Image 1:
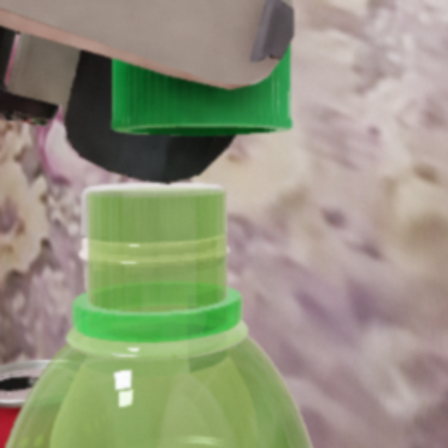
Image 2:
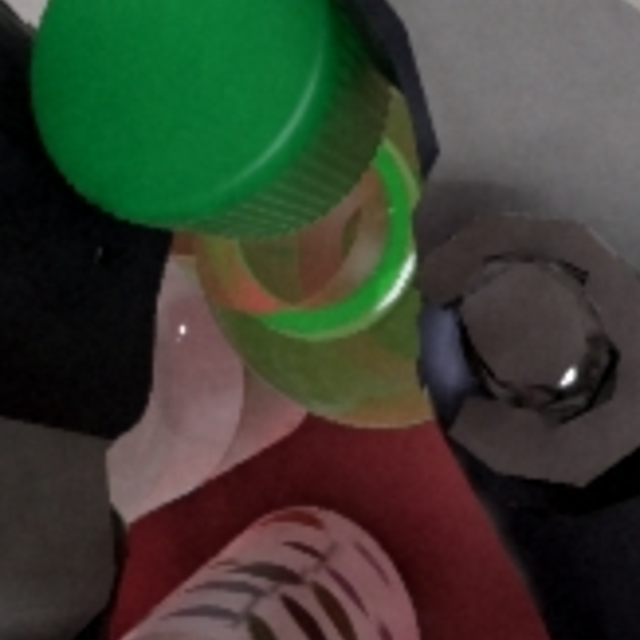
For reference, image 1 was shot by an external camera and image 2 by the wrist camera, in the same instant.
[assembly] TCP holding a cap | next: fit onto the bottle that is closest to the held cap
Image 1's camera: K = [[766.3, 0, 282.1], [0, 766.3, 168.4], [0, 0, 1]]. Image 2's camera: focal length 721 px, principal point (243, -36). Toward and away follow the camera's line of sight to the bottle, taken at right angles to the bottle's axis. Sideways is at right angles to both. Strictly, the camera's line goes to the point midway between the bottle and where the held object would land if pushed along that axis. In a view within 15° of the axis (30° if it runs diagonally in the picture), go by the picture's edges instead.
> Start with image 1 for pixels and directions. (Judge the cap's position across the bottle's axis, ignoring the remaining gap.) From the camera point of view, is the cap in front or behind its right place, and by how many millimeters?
In front, 6.4 mm
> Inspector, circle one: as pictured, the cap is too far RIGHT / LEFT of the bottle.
Right
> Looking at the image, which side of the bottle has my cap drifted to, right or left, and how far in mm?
Right, 8.2 mm
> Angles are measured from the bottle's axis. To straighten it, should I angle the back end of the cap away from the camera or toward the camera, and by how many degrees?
Toward the camera, 2.9 degrees
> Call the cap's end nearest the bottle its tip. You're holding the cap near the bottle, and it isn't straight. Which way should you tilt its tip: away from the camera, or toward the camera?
away
